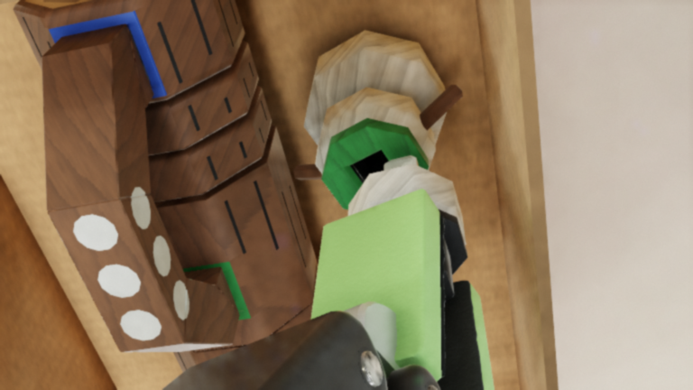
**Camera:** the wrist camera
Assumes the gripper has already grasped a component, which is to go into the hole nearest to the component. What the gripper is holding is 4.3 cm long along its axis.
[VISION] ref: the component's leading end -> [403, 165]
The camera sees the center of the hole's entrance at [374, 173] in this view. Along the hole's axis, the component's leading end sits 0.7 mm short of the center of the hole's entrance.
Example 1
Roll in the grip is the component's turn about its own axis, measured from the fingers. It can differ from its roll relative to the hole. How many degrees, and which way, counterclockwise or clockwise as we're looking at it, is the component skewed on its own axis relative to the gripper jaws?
14 degrees clockwise
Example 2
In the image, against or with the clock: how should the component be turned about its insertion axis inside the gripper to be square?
against the clock
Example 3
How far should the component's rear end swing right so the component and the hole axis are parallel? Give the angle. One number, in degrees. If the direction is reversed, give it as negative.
0
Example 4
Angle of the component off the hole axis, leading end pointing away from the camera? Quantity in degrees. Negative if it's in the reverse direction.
-4
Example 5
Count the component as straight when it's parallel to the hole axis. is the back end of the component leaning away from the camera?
yes
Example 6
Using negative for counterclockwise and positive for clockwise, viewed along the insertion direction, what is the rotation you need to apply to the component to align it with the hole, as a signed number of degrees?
-14°
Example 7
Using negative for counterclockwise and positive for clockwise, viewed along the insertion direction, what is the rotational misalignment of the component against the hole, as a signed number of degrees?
+14°
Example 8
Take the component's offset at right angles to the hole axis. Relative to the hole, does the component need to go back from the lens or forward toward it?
Back from the lens, 3 mm.
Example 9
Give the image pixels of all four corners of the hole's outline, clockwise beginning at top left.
[346, 167], [382, 149], [403, 179], [367, 197]
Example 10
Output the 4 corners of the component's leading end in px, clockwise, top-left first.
[386, 158], [413, 152], [420, 173], [394, 179]
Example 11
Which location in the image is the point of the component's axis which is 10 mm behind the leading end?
[404, 190]
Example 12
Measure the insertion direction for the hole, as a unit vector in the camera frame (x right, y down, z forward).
[0.04, -0.55, 0.83]
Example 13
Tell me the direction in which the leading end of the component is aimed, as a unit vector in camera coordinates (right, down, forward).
[0.04, -0.62, 0.79]
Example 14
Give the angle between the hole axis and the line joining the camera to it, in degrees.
32
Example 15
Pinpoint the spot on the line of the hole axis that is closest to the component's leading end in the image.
[374, 175]
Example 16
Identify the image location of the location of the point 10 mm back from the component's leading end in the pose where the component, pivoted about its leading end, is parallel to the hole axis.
[404, 188]
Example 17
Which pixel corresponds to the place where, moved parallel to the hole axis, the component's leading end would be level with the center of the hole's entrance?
[403, 164]
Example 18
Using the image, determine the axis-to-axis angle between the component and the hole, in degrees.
4
